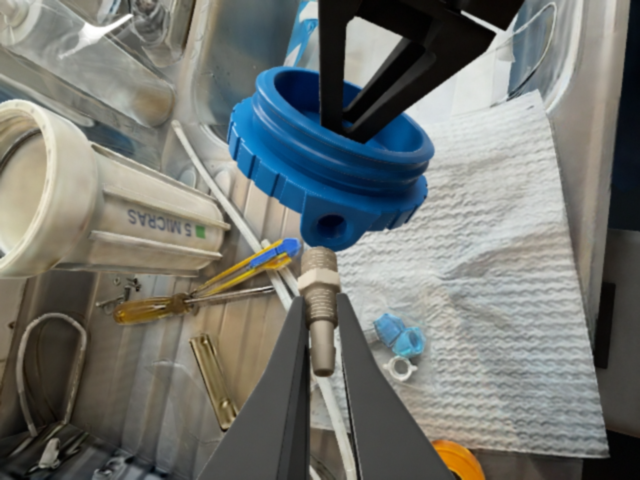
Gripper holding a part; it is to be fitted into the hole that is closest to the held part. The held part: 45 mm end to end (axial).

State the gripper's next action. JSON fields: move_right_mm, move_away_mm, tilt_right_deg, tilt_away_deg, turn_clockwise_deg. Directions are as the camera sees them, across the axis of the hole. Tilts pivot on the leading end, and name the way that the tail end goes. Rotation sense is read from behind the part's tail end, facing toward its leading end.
{"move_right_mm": 6.0, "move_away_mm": 5.6, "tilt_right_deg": 0, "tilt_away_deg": -5, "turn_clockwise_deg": 0}

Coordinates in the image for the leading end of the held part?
(319, 257)

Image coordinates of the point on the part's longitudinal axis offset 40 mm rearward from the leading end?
(323, 358)

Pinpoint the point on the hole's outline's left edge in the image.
(312, 231)

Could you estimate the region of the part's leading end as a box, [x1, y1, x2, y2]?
[301, 245, 336, 268]

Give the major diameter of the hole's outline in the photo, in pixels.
40 px

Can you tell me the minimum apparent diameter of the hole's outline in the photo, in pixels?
30 px

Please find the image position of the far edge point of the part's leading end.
(320, 268)

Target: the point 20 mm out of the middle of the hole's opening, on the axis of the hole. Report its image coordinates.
(335, 262)

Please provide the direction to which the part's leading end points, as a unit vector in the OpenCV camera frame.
[-0.03, -0.72, 0.69]

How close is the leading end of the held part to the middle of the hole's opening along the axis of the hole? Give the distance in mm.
22.5 mm
